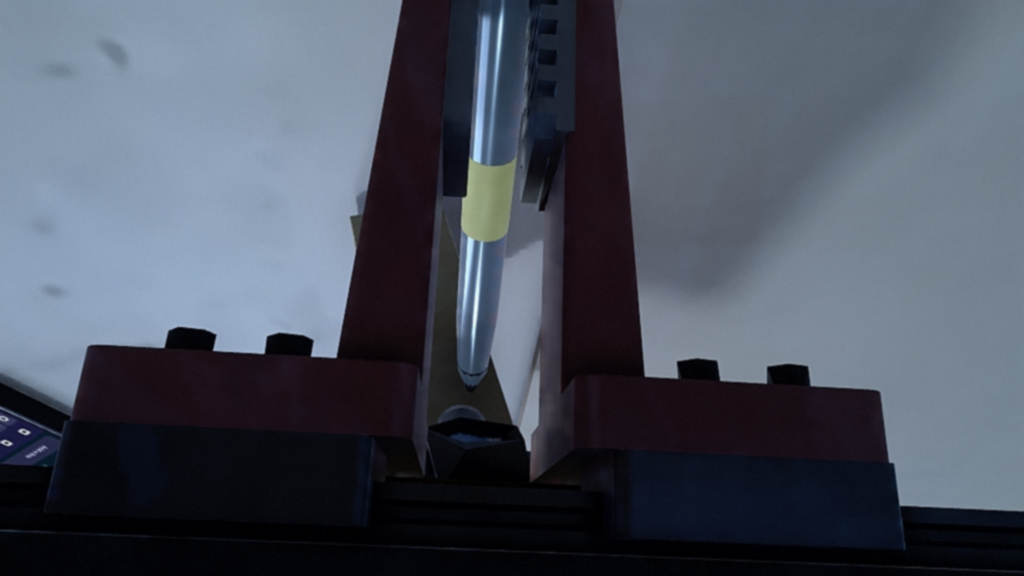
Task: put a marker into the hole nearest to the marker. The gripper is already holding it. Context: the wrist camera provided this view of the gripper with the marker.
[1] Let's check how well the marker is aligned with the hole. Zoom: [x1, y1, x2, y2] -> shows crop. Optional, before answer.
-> [380, 270, 560, 450]
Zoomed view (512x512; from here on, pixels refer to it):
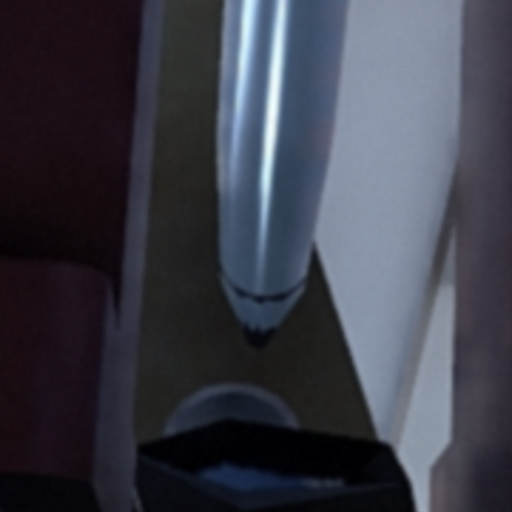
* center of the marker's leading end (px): (258, 337)
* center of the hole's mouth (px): (232, 440)
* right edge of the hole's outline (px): (290, 439)
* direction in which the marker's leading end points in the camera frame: [-0.09, 0.68, 0.72]
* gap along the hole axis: 3.0 mm
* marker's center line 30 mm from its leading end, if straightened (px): (257, 87)
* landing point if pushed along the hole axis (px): (258, 359)
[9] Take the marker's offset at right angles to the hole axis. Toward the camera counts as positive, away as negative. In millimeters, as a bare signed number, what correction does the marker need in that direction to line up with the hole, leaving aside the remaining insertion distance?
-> 7.9
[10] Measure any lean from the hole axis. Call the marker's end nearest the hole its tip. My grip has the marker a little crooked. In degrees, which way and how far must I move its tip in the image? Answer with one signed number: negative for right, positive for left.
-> -3.0°
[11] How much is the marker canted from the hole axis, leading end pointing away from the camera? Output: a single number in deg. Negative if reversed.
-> 1.2
